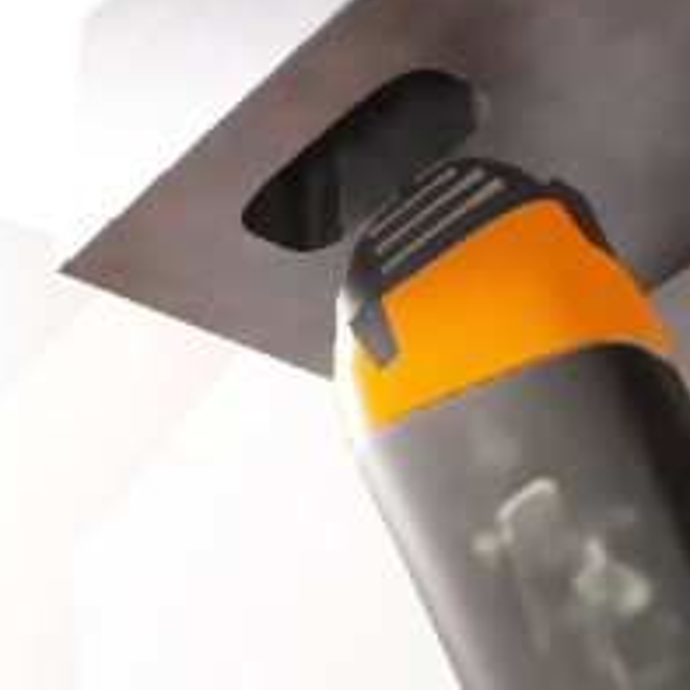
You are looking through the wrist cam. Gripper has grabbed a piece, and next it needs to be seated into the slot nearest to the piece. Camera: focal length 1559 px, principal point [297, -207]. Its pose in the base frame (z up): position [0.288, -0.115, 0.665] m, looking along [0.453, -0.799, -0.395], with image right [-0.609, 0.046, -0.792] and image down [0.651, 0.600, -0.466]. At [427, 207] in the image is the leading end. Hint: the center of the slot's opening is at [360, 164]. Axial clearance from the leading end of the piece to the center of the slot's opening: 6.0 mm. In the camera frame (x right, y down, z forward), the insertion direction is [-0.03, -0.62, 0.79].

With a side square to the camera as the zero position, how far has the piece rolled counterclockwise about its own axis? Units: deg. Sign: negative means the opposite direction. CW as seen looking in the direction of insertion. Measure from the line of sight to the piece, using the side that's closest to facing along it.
27
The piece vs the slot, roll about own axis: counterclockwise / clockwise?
clockwise
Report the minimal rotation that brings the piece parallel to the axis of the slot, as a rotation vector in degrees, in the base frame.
[8, 0, -10]
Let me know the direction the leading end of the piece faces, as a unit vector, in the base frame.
[0.14, -0.98, 0.14]
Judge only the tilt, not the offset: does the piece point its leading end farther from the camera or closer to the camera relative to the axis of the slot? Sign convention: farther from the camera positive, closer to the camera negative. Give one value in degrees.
2
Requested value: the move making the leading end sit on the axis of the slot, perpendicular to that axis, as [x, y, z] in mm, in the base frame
[3.9, -0.1, 9.3]
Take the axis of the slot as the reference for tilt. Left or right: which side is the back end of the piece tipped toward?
Right
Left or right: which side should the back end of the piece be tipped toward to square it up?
Left
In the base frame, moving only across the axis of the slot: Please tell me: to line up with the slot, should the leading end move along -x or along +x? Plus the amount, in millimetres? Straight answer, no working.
+x, 3.9 mm
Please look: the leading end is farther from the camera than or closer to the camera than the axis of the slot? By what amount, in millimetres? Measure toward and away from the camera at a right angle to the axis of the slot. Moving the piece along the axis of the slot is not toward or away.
farther, 3.6 mm
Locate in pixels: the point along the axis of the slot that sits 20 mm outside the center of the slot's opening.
[368, 279]
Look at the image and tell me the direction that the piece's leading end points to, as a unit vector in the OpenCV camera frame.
[-0.24, -0.56, 0.79]
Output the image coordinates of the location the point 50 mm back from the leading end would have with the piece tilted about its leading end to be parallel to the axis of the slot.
[466, 541]
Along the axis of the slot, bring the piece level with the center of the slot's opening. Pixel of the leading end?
[423, 174]
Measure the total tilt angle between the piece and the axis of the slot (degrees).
13 deg
